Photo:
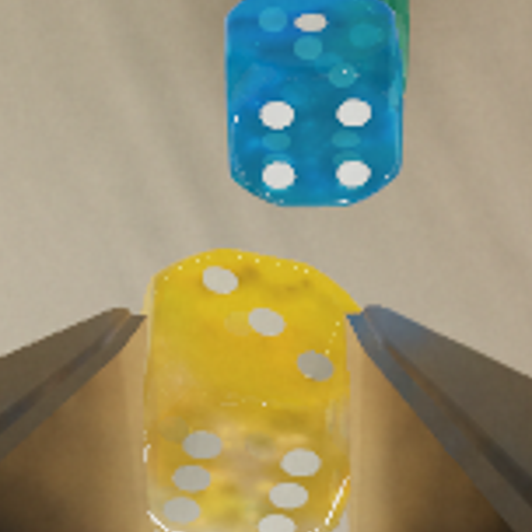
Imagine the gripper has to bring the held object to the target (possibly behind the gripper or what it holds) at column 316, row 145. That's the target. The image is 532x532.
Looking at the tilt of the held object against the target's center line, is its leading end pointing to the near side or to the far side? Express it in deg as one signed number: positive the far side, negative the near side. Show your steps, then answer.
Leading end at (240, 322)
10 mm back along its center line: (240, 435)
If it were straight, that would be at (242, 434)
The difference has a component of 1.1 px to the far side
At about 11.35 px/mm, that's 1.1 / 11.35 = 0.1 mm
Its back end leans asin(0.1 / 10) = 1° that way, so its leading end points to the near side
So: -1
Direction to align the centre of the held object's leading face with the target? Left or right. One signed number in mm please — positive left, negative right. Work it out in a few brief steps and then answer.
Leading end at (240, 322), target at (316, 145)
Gap along the axis ≈ 20.6 mm
Pushed straight on, it lands at (238, 140)
Its miss has a component of 77.7 px left
Scale that way ≈ 12.71 px/mm
Offset = 77.7 / 12.71 = 6.1 mm
So: -6.1
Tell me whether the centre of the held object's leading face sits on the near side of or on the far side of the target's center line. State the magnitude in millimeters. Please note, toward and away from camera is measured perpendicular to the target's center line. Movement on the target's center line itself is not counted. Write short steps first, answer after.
Leading end at (240, 322), target at (316, 145)
Gap along the axis ≈ 20.6 mm
Pushed straight on, it lands at (238, 140)
Its miss has a component of 8.2 px to the near side
Scale that way ≈ 10.19 px/mm
Offset = 8.2 / 10.19 = 0.8 mm
So: Near side, 0.8 mm
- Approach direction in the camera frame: [0.04, -0.53, 0.85]
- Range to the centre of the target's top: 12.3 cm
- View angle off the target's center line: 37°
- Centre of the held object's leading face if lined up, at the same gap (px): (332, 328)
